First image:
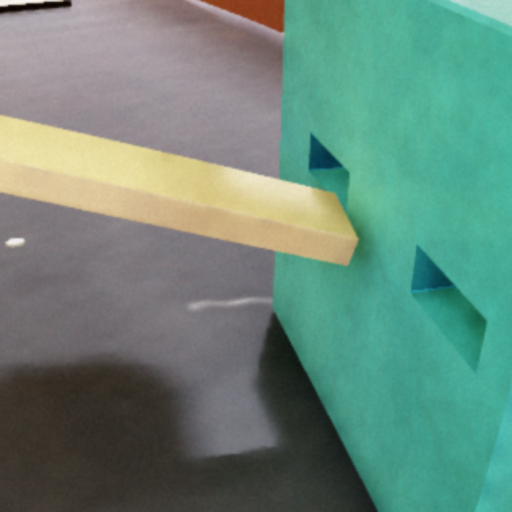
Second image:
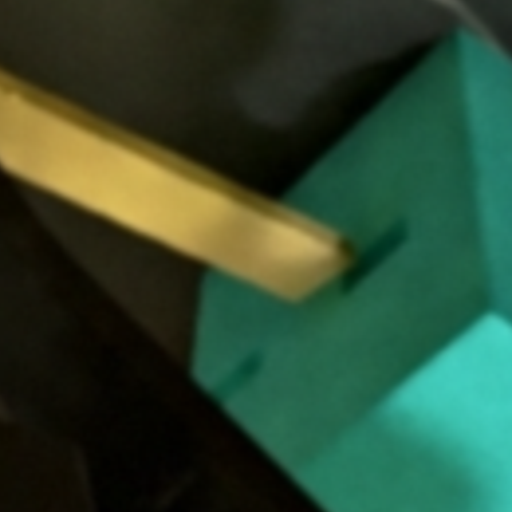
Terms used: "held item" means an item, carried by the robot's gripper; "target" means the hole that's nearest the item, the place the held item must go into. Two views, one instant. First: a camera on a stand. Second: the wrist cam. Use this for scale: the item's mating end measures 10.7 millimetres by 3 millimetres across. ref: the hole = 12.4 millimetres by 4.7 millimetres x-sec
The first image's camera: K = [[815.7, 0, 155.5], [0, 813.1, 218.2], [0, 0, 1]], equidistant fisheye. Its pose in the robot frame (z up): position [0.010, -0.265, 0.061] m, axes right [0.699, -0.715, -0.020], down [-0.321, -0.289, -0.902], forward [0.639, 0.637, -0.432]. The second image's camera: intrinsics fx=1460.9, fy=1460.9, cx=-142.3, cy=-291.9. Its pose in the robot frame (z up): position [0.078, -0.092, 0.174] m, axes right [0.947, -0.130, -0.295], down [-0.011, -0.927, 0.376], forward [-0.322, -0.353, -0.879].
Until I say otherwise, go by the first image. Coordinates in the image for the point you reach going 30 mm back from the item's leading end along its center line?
(48, 161)

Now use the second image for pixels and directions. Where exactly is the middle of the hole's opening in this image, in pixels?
(374, 255)

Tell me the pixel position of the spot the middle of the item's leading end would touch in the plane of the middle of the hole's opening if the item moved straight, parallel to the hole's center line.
(331, 276)

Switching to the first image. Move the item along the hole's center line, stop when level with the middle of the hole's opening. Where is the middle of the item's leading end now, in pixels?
(352, 227)

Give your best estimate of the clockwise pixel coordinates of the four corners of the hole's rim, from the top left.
(310, 132), (349, 172), (346, 215), (308, 170)

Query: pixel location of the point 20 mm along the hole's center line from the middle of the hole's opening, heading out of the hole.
(143, 185)

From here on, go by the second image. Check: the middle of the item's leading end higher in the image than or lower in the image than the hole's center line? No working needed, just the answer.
lower

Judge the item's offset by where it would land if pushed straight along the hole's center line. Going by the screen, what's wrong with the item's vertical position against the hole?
It's low

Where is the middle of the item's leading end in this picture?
(325, 272)

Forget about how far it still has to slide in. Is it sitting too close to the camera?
No

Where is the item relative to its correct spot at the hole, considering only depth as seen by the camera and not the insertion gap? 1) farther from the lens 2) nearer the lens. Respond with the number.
1

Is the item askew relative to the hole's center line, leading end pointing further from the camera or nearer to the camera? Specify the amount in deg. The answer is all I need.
further, 15.9°

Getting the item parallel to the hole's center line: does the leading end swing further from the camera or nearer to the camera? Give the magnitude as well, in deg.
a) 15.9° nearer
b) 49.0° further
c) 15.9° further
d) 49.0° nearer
a

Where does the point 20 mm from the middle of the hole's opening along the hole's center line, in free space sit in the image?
(231, 160)

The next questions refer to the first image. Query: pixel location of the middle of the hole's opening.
(327, 171)

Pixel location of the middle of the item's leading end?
(344, 228)

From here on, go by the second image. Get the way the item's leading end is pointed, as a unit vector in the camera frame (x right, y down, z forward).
[0.85, 0.46, 0.24]
